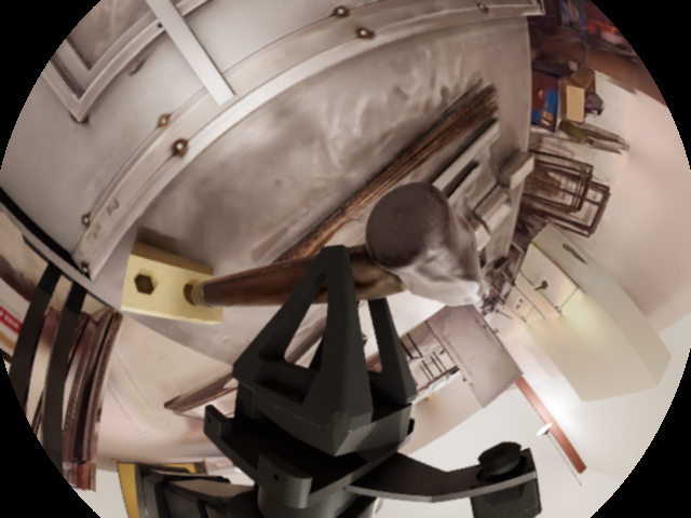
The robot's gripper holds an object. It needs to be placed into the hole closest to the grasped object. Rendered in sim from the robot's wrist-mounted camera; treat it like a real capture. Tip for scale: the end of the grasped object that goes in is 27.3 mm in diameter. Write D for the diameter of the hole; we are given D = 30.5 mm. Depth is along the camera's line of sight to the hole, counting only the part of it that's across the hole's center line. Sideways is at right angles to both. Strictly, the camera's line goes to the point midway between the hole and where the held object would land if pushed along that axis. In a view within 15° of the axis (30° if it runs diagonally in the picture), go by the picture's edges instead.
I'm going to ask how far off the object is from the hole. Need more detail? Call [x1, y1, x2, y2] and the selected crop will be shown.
[160, 230, 270, 340]
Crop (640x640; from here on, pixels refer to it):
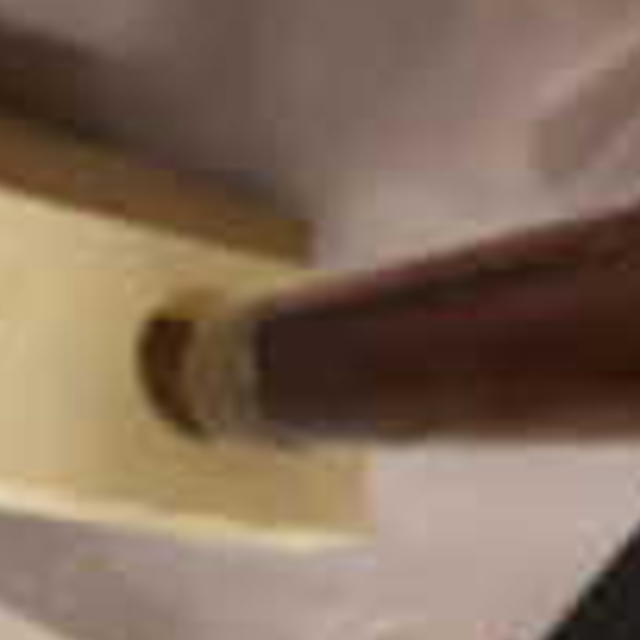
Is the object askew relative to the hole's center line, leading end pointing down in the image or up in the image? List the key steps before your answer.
Leading end at (242, 377)
50 mm back along its center line: (359, 363)
If it were straight, that would be at (351, 324)
The difference has a component of 38.5 px down in the image
At about 6.29 px/mm, that's 38.5 / 6.29 = 6.1 mm
Its tail end leans asin(6.1 / 50) = 7° that way, so its leading end points up in the image
Final answer: up
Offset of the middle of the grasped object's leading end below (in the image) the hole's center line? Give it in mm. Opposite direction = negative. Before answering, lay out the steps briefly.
Leading end at (242, 377), hole at (206, 362)
Gap along the axis ≈ 18.6 mm
Pushed straight in, it lands at (211, 393)
Its miss has a component of 29.8 px down in the image
Scale that way ≈ 5.08 px/mm
Offset = 29.8 / 5.08 = 5.9 mm
Final answer: 5.9
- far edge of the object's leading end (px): (297, 349)
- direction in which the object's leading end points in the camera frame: [-0.83, 0.16, 0.54]
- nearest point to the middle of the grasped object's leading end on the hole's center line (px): (237, 345)
